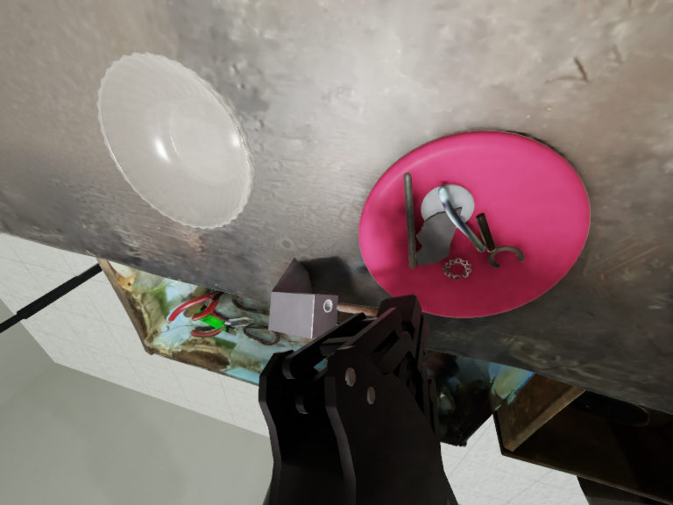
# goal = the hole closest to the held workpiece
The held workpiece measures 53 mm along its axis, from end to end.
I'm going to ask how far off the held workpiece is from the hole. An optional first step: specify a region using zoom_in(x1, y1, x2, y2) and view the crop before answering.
zoom_in(290, 260, 390, 360)
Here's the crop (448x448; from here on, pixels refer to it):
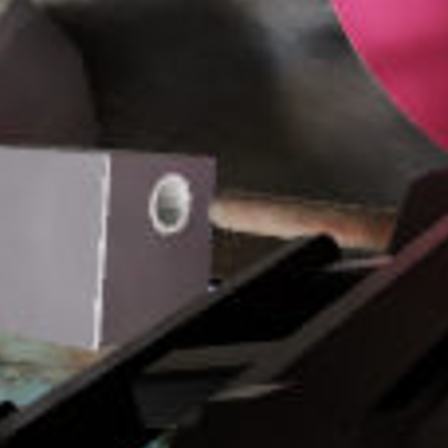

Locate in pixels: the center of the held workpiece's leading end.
(213, 207)

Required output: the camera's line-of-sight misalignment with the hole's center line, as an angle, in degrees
51

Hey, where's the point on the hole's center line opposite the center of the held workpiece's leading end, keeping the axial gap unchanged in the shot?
(198, 206)

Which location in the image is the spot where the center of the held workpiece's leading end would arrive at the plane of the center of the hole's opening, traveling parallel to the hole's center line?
(185, 204)

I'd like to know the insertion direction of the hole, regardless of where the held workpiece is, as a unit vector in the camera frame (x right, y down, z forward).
[-0.79, 0.04, 0.61]

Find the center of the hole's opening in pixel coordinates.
(170, 203)

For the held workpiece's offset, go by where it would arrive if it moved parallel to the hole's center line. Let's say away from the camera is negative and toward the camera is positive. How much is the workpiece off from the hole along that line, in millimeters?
-3.2 mm

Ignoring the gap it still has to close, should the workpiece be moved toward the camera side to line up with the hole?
Yes

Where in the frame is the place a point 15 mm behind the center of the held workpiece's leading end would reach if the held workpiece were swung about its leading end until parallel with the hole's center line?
(306, 217)

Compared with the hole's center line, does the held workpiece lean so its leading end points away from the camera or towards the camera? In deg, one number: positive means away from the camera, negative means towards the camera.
8

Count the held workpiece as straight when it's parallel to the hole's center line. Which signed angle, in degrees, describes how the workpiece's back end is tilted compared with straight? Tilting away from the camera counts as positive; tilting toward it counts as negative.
-8°

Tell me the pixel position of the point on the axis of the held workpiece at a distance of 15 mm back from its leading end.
(296, 218)

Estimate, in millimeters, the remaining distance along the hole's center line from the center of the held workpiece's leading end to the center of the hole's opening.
4.8 mm

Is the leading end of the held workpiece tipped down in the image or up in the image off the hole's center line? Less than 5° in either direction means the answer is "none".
none
